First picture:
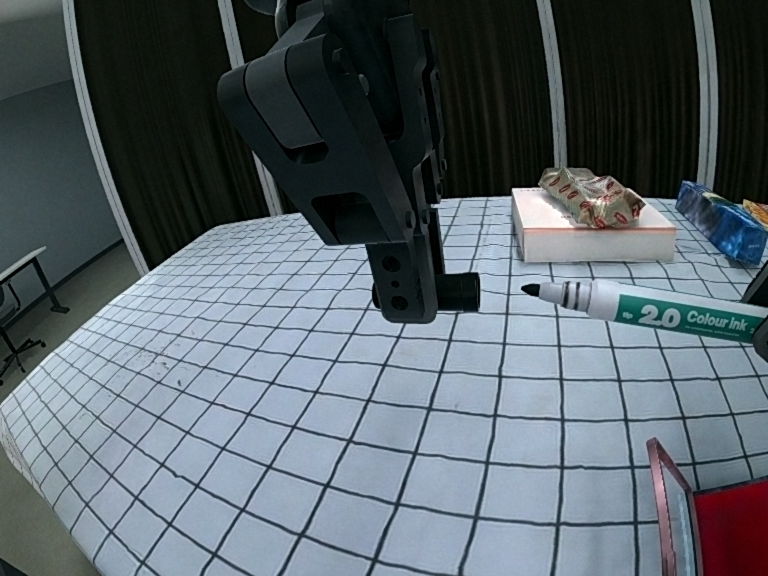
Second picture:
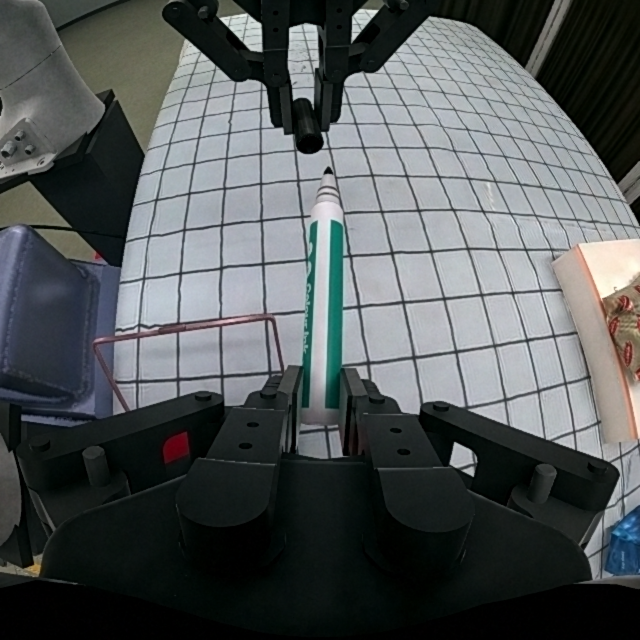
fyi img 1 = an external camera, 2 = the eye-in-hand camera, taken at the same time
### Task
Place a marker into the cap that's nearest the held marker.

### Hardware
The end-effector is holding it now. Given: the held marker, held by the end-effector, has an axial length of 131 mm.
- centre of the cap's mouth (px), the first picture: (479, 292)
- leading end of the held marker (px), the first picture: (521, 288)
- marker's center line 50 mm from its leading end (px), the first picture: (635, 305)
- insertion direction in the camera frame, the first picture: [-0.94, 0.01, 0.35]
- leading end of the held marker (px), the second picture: (328, 167)
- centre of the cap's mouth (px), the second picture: (310, 144)
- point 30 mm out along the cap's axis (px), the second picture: (317, 180)
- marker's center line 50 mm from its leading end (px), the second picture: (326, 244)
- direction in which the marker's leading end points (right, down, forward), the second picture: [0.04, -0.96, 0.29]
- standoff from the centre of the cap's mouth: 17.4 mm
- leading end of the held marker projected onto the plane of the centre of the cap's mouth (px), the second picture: (323, 147)
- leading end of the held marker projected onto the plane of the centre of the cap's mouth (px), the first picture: (480, 288)

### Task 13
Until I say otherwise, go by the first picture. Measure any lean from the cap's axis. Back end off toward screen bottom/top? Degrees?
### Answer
Toward screen bottom, 9°

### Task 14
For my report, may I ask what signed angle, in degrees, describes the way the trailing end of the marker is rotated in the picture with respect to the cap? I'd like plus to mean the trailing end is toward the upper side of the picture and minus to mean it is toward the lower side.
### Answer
-9°

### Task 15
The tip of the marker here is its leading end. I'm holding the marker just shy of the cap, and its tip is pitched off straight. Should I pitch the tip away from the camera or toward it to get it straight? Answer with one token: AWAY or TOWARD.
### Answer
TOWARD

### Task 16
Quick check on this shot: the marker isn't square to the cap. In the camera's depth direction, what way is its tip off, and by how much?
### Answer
Away from the camera, 7°

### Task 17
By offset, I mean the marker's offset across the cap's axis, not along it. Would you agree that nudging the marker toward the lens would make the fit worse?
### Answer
No

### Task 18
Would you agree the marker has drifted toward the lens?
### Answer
No

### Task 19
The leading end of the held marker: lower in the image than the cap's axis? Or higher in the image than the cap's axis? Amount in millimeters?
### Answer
higher, 1.5 mm

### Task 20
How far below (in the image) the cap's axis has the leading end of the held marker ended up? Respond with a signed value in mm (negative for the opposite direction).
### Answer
-1.5

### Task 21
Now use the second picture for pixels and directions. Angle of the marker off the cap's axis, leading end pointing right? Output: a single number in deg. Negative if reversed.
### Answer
11

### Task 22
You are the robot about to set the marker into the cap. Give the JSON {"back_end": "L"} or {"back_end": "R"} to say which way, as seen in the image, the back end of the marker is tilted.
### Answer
{"back_end": "L"}

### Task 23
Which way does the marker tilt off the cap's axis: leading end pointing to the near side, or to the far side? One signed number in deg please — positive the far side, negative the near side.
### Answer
-1
